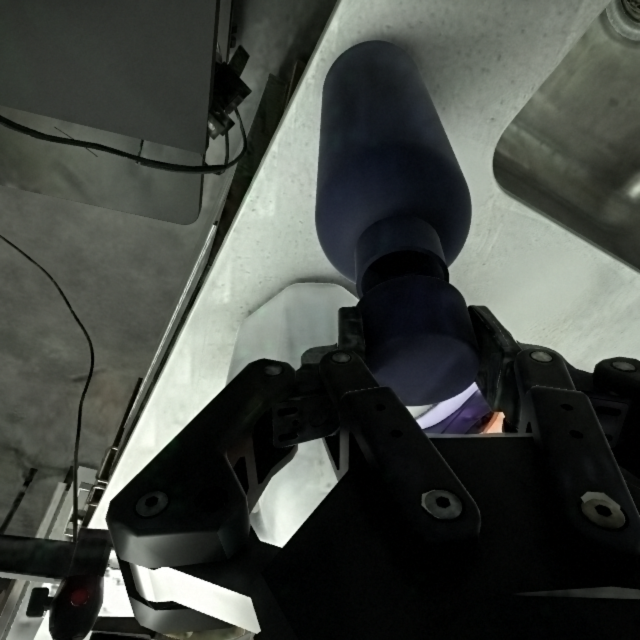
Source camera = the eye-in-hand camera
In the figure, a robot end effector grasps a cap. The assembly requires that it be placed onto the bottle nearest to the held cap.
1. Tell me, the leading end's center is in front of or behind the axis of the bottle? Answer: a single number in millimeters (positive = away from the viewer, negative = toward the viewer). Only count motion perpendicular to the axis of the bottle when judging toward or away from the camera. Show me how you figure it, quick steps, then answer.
Leading end at [408, 315], bottle at [402, 284]
Gap along the axis ≈ 14.2 mm
Pushed straight on, it lands at [404, 291]
Its miss has a component of 7.6 px away from the viewer
Scale that way ≈ 1.9 px/mm
Offset = 7.6 / 1.9 = 4.0 mm
Answer: 4.0
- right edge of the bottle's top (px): [449, 275]
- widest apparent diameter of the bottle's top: 93 px
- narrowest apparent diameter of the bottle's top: 70 px
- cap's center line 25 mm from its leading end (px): [417, 368]
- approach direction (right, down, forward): [0.02, -0.70, 0.72]
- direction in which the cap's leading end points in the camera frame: [0.01, -0.74, 0.68]
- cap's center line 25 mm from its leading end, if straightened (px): [416, 366]
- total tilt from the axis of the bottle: 3°
